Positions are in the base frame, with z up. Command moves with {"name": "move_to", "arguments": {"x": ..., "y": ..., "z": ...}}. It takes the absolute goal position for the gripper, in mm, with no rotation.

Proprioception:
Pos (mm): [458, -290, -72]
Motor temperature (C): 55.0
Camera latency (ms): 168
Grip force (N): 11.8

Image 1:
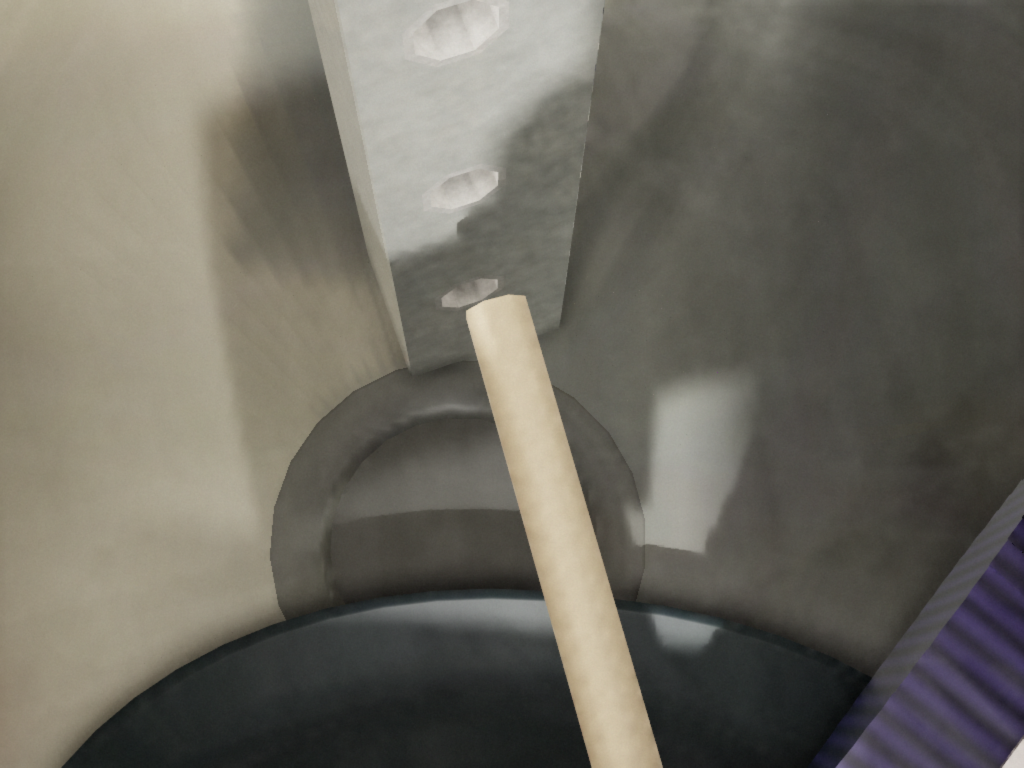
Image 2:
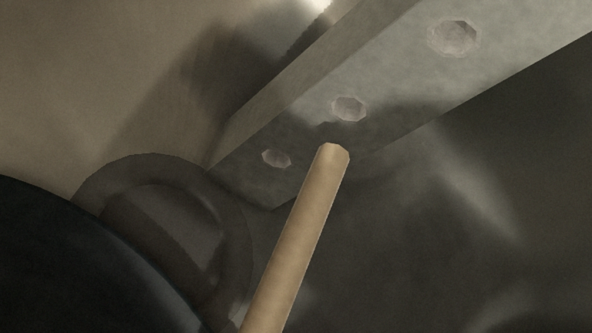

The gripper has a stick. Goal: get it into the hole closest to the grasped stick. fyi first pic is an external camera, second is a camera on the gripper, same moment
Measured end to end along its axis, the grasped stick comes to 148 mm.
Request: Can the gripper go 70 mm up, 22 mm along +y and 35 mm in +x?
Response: {"name": "move_to", "arguments": {"x": 493, "y": -268, "z": -2}}
